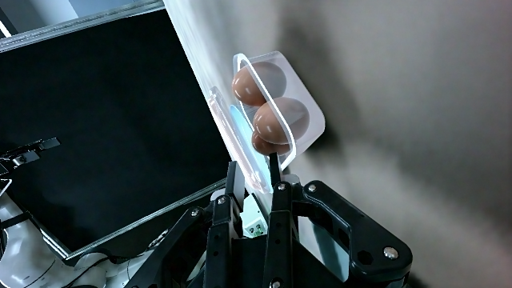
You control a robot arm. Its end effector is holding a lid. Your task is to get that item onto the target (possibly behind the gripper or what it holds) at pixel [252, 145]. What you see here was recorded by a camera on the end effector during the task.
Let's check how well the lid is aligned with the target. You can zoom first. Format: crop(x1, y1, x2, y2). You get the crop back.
crop(150, 50, 320, 220)
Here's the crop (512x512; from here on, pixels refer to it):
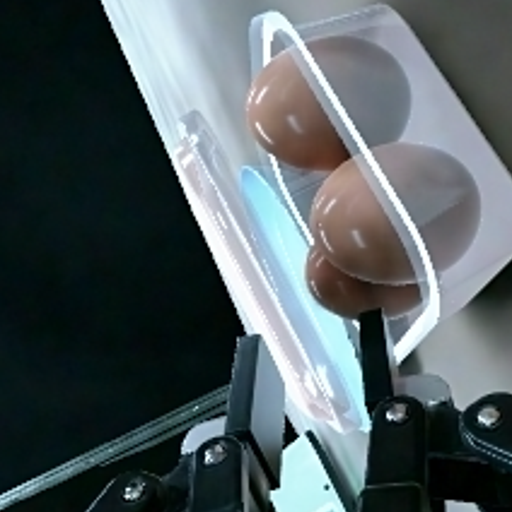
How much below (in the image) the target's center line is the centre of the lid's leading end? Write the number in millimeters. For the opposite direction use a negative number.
-7.7
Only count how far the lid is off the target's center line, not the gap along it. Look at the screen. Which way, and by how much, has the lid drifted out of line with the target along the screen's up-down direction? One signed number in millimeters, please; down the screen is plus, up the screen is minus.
-7.7 mm
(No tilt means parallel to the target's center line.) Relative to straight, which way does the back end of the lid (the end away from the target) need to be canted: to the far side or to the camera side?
Camera side
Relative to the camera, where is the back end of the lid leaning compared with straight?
Away from the camera
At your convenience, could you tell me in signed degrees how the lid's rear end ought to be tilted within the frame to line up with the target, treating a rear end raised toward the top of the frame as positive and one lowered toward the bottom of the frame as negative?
+2.5°
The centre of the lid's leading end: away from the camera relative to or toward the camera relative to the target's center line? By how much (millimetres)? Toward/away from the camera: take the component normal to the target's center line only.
Can't tell exactly from this view: somewhere between 9.0 mm toward and 10.0 mm away. A closer look or another angle would help.
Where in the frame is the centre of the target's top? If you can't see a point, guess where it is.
(309, 288)
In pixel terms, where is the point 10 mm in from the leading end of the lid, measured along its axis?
(247, 293)
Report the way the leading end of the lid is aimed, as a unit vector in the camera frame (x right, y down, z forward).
[0.88, -0.46, 0.15]
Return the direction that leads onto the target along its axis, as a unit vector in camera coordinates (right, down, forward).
[0.89, -0.41, 0.20]
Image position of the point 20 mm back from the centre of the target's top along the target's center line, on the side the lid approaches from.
(256, 313)
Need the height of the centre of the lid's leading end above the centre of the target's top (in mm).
9.9 mm
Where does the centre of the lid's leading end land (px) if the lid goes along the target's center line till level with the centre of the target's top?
(299, 268)
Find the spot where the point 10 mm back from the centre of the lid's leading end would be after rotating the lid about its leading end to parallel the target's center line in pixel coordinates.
(246, 292)
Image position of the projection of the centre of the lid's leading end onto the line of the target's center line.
(283, 300)
